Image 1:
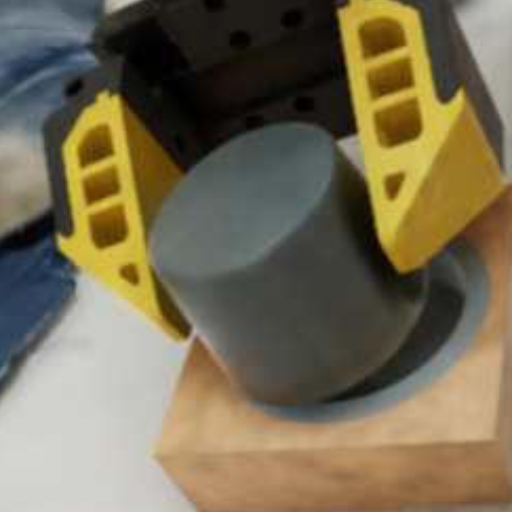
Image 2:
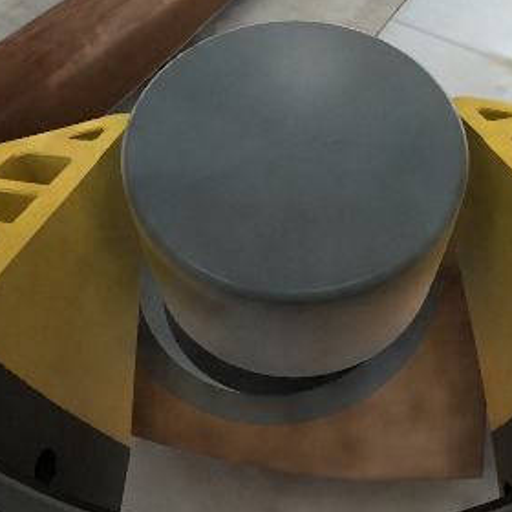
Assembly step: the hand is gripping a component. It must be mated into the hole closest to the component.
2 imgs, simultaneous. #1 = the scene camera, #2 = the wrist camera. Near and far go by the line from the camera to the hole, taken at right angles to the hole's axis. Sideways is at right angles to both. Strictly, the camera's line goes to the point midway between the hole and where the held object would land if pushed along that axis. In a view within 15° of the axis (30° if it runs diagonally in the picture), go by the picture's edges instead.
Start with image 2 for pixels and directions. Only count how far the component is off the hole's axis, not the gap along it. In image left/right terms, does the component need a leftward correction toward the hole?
Yes
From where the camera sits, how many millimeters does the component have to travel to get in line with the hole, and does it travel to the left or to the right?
7.0 mm, to the left
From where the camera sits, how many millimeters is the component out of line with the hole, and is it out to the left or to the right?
7.0 mm, to the right
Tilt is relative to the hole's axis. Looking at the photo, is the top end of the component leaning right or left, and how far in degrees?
Right, 9°
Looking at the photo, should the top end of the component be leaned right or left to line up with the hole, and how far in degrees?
Left, 9°
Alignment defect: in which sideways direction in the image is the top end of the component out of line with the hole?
Right
